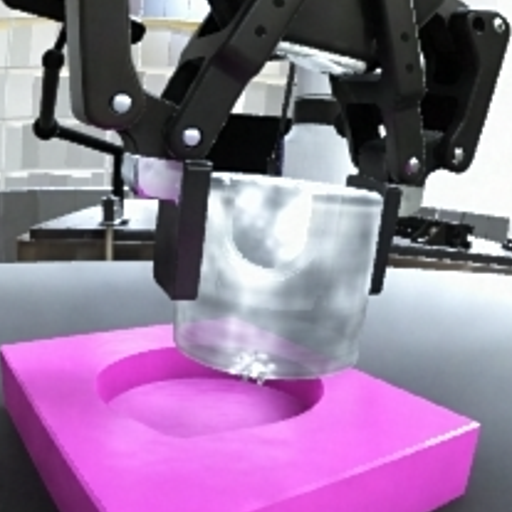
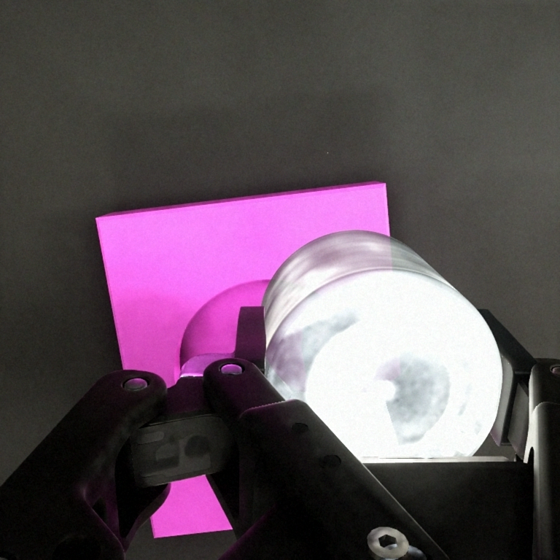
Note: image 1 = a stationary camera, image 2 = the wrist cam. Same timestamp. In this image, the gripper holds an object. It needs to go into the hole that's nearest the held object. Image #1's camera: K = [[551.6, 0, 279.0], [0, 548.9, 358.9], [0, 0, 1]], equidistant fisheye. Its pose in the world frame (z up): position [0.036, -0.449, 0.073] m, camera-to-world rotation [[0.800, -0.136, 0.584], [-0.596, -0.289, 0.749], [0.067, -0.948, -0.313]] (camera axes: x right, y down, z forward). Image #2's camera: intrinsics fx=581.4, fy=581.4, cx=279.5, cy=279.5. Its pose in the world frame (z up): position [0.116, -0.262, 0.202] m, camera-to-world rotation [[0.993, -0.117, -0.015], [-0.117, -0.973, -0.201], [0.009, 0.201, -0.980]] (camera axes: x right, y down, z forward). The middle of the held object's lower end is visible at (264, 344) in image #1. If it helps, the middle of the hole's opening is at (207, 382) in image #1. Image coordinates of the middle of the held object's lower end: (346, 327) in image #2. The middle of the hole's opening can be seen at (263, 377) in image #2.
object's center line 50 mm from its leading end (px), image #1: (283, 182)
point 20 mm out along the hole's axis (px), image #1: (209, 308)
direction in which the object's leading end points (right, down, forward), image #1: [-0.12, 0.93, 0.35]
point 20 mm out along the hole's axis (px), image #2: (261, 401)
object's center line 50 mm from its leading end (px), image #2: (376, 399)
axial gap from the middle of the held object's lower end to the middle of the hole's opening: 2.9 mm
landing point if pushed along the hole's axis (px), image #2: (345, 324)
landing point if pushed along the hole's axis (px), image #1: (263, 352)
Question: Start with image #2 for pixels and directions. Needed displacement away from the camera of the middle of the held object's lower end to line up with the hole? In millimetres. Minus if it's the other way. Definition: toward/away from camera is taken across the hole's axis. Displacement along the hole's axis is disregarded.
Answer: +13.6
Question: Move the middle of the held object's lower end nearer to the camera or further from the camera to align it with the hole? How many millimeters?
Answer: further, 13.6 mm
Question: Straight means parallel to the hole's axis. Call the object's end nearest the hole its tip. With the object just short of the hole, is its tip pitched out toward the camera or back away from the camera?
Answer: Out toward the camera
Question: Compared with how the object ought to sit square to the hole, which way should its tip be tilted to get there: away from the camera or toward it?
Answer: Away from the camera
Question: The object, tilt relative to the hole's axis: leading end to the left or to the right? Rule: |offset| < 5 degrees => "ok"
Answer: ok
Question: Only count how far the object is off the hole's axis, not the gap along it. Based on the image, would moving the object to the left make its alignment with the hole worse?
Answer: No
